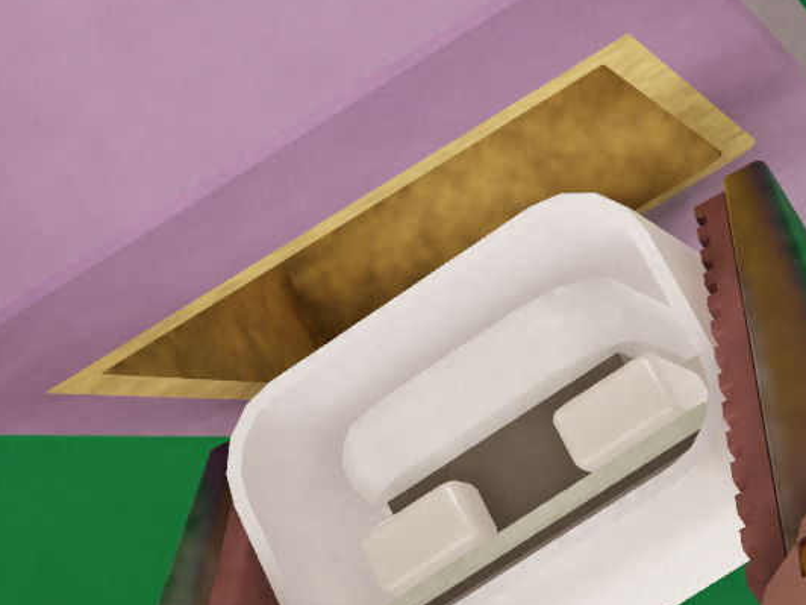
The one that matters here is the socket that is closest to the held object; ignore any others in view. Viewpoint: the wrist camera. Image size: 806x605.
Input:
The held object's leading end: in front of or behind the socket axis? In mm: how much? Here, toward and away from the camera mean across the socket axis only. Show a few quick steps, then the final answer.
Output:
Leading end at (504, 335), socket at (450, 250)
Gap along the axis ≈ 6.9 mm
Pushed straight in, it lands at (471, 274)
Its miss has a component of 31.0 px away from the viewer
Scale that way ≈ 2.5 px/mm
Offset = 31.0 / 2.5 = 12.4 mm
Final answer: 12.4 mm behind
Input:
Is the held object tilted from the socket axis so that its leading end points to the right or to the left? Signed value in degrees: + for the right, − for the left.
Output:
0
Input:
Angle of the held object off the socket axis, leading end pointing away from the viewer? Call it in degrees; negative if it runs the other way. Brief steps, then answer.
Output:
If it were straight, the held object would be seen about 79° from end-on
It's seen about 70° from end-on
Its rear end leans 79 - 70 = 9° toward the viewer, so its leading end points away from the viewer
Final answer: 9
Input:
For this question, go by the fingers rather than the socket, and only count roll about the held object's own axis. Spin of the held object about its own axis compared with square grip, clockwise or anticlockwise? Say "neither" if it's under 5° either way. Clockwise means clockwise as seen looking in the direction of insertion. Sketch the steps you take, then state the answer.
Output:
Across its leading end, its midline runs from (354, 435) to (660, 233)
Square in the fingers, that would run from (352, 435) to (661, 233)
So it's rolled about 1° anticlockwise
Final answer: neither
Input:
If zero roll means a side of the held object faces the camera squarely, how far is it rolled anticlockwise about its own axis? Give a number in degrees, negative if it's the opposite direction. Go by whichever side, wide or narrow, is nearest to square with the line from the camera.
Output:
17
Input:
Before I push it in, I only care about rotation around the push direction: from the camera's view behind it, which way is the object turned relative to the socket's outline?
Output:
Counterclockwise
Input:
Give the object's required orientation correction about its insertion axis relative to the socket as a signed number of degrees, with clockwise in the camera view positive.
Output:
2°
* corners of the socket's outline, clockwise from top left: (100, 373), (602, 64), (731, 152), (338, 389)
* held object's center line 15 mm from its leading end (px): (574, 468)
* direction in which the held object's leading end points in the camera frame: [-0.47, -0.82, 0.33]
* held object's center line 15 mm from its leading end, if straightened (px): (577, 472)
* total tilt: 9°
